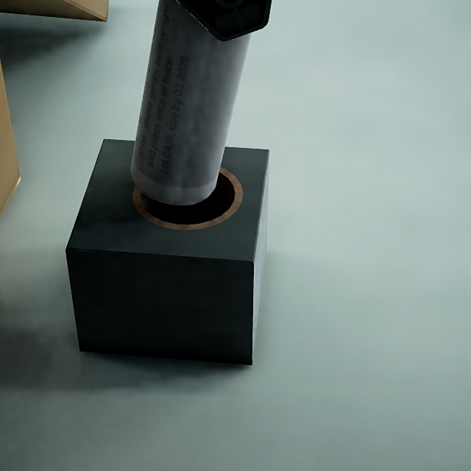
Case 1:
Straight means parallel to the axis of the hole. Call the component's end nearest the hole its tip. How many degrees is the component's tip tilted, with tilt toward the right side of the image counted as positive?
-11.3°
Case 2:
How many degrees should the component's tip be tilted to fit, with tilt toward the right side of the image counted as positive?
11.3°
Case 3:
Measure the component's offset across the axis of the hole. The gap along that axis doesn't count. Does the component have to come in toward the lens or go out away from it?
in
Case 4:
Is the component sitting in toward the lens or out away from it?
out
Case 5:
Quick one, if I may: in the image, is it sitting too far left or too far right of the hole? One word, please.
left
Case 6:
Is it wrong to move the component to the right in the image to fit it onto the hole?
No
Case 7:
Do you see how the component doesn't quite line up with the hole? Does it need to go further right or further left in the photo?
It needs to go further right.
